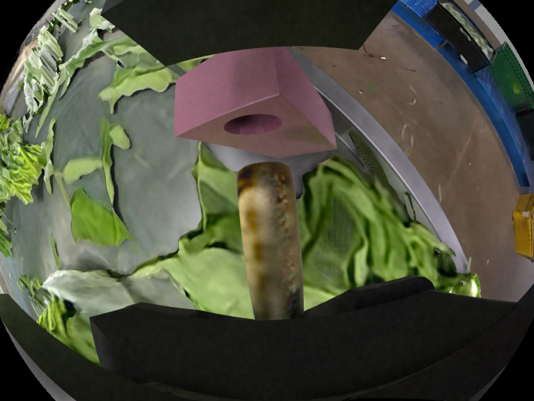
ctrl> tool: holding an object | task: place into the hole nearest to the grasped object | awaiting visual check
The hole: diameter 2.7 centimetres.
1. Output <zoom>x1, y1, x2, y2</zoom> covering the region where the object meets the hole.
<zoom>110, 10, 440, 340</zoom>
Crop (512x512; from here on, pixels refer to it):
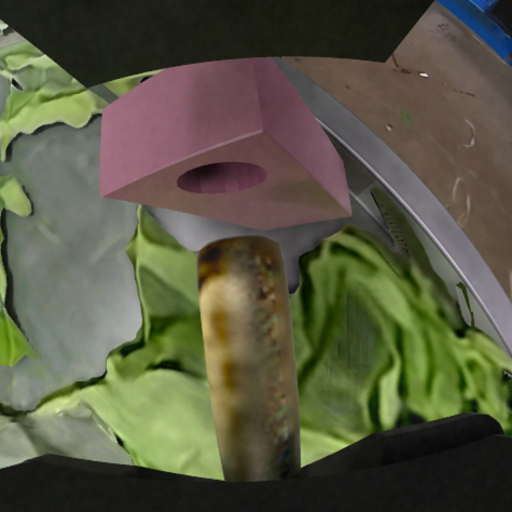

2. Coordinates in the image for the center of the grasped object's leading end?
(238, 243)

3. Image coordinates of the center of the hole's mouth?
(222, 179)

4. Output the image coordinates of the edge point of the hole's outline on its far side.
(224, 193)

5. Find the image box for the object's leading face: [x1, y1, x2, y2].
[198, 233, 278, 252]

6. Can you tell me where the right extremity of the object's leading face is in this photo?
(278, 240)

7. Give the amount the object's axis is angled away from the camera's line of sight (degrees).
78

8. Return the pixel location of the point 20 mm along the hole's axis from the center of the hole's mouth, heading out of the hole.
(228, 245)

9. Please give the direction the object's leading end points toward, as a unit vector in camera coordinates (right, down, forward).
[-0.11, -0.99, 0.04]

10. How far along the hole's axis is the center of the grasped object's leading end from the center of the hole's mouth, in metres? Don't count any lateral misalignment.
0.0194 m

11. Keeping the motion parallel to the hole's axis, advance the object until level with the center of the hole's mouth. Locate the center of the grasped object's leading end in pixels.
(231, 181)

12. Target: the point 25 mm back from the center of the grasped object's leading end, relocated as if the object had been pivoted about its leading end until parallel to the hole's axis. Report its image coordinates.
(246, 328)

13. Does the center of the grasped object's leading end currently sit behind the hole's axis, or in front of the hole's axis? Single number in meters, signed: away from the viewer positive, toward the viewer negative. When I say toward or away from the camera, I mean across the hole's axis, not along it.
0.0023

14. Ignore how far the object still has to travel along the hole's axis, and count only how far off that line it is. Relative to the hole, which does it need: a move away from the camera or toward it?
toward

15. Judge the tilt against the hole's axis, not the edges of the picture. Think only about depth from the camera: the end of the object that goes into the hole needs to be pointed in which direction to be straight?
Toward the camera

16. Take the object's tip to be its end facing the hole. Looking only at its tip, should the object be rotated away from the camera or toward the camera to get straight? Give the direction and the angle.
Toward the camera, 5°

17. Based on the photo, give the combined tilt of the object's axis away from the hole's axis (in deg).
5
